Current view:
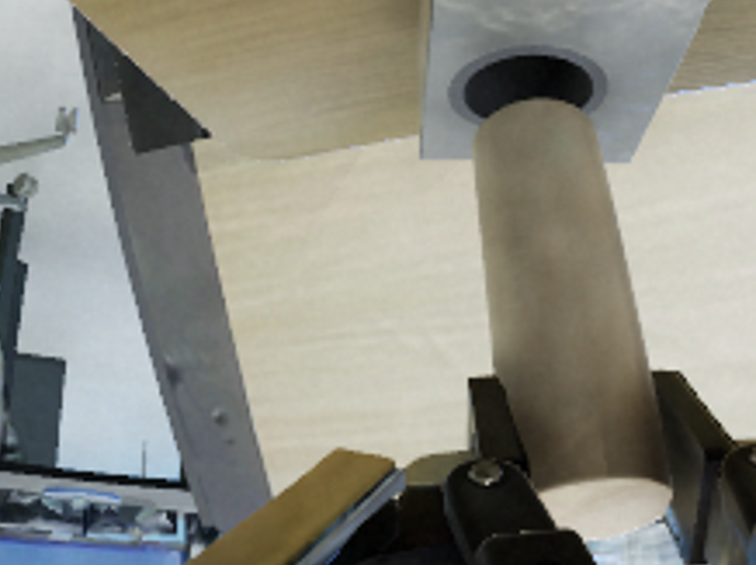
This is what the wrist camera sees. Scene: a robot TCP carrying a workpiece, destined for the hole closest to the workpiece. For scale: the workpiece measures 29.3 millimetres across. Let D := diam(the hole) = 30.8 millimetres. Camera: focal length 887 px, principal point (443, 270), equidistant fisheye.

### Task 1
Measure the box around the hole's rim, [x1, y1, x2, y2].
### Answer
[463, 54, 593, 126]
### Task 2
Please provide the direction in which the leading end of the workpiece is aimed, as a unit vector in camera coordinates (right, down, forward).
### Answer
[-0.05, -0.79, 0.61]
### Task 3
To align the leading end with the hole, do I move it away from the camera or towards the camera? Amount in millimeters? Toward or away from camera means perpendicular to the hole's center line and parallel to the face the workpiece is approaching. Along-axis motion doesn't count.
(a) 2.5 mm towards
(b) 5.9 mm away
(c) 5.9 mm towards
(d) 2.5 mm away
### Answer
a
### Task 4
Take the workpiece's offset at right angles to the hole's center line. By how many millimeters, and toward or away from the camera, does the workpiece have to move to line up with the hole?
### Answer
2.5 mm toward the camera.
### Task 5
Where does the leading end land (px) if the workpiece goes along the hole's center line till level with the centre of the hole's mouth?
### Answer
(531, 98)
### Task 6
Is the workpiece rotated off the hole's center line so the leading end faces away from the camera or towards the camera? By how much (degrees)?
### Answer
Away, 15.6°
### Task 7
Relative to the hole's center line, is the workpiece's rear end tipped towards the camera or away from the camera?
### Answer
Towards
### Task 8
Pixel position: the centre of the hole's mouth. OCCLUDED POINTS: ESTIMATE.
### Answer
(528, 92)
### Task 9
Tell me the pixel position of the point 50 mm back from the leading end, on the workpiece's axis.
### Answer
(564, 324)
